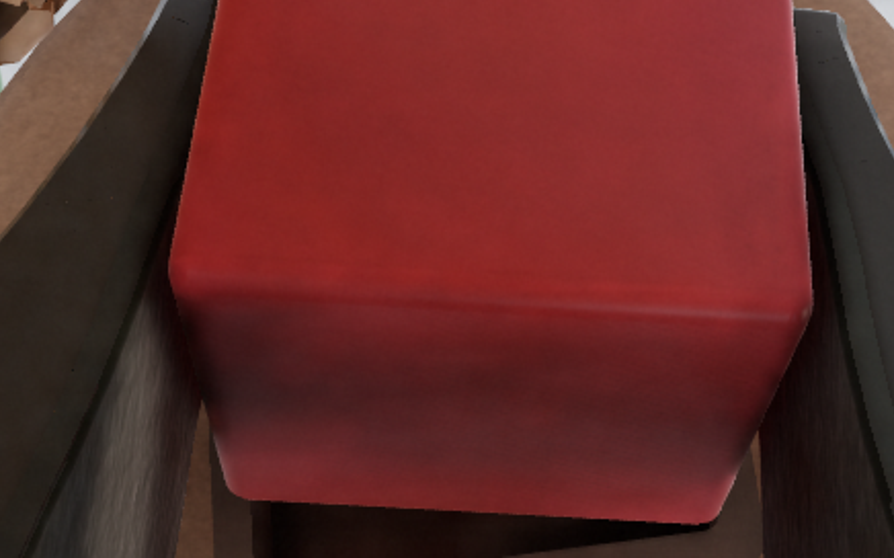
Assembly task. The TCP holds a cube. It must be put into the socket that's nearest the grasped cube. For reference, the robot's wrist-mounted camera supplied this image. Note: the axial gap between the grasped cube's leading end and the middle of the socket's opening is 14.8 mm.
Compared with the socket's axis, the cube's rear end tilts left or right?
right

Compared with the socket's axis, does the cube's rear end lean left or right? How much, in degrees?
right, 4 degrees

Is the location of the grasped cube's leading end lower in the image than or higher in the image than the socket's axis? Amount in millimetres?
lower, 0.1 mm

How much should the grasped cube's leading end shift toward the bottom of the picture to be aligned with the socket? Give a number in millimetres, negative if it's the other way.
-0.1

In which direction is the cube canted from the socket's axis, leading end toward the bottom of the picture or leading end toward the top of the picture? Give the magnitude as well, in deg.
down, 13 degrees

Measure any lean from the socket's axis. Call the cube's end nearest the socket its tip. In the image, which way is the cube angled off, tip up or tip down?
Tip down

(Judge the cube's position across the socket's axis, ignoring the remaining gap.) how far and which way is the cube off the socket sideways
2.8 mm right

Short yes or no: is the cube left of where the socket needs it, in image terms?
No

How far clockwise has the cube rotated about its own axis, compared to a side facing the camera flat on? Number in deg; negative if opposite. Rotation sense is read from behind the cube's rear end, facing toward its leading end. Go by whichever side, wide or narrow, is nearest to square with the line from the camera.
-2

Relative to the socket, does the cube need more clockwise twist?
No.
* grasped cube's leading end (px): (486, 296)
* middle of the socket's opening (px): (468, 326)
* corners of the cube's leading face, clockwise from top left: (287, 94), (705, 122), (717, 530), (226, 503)
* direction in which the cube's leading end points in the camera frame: [-0.08, 0.57, 0.81]
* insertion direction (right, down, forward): [-0.01, 0.38, 0.92]
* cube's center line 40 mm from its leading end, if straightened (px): (469, 180)
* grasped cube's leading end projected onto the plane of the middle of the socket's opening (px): (491, 327)
